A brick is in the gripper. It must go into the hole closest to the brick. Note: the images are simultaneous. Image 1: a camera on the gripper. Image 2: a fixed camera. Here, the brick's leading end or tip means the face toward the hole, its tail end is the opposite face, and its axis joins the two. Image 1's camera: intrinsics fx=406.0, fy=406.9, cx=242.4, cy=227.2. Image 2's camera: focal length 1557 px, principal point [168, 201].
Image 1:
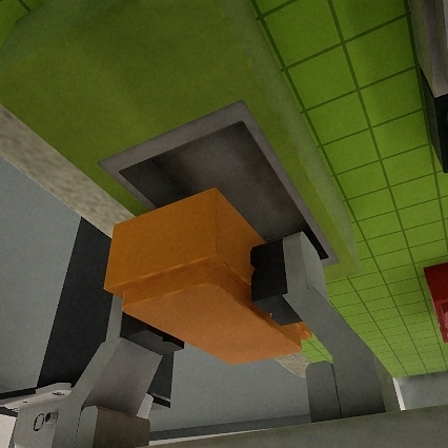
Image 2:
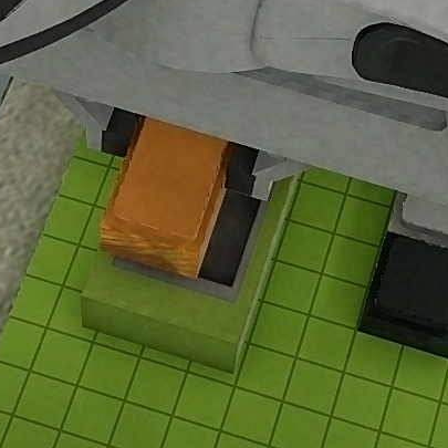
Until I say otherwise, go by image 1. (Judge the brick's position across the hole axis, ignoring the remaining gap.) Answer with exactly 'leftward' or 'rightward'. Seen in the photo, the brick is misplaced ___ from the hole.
leftward
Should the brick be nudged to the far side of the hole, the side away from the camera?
No
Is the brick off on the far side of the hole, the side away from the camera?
Yes
